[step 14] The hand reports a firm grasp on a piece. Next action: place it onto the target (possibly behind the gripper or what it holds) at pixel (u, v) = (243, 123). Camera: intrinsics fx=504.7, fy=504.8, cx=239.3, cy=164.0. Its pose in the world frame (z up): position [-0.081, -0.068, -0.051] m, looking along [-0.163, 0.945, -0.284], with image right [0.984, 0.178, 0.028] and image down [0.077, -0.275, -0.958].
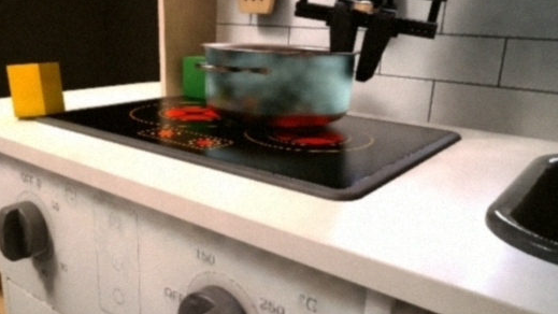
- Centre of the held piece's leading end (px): (276, 115)
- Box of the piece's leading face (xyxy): [215, 105, 336, 128]
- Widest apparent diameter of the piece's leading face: 121 px
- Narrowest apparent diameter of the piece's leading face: 21 px
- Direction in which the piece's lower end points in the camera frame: [-0.04, 0.96, 0.27]
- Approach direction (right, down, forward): [-0.03, 0.96, 0.28]
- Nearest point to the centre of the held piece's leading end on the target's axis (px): (243, 116)
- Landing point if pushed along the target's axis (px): (275, 122)

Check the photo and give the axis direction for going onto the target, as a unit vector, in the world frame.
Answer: [0.00, 0.00, -1.00]

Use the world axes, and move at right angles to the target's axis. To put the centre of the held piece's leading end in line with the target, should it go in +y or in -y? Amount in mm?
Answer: Hard to tell from this view: probably between 20.0 mm -y and 7.0 mm -y. I'd look again from closer, or from another side.

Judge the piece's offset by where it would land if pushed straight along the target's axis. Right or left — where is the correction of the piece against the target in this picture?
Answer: Left

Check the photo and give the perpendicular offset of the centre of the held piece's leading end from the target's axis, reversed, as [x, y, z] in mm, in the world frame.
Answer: [-24.2, -12.4, 0.0]

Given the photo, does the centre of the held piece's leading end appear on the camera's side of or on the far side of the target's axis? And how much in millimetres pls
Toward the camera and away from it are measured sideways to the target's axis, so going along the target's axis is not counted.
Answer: Unclear from this view: somewhere between 1.0 mm to the far side and 18.0 mm to the far side. A closer look or another angle would help.

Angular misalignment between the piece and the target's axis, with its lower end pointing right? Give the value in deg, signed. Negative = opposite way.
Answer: -1
